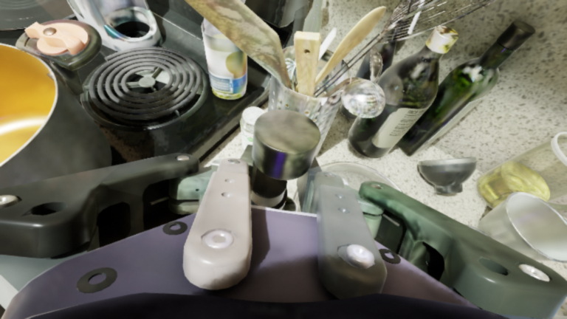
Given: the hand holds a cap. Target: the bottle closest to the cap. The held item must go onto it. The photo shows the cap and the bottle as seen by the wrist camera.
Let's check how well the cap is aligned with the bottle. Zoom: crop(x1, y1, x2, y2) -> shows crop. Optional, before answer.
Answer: crop(190, 100, 340, 250)
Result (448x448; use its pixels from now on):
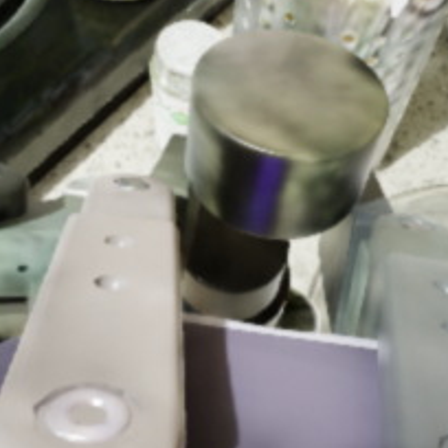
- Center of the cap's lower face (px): [274, 173]
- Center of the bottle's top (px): [234, 239]
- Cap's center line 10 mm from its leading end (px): [283, 130]
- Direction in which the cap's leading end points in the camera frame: [-0.15, 0.68, 0.72]
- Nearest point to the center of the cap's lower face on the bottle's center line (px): [249, 144]
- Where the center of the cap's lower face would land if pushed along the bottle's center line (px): [252, 264]
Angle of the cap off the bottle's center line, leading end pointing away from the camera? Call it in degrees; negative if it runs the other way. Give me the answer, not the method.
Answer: -12
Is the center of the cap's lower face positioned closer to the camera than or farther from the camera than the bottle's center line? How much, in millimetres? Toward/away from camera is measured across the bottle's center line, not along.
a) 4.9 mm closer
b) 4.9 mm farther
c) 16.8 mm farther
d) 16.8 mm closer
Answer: a
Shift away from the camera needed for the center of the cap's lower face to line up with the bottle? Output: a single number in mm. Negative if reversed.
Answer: +4.9
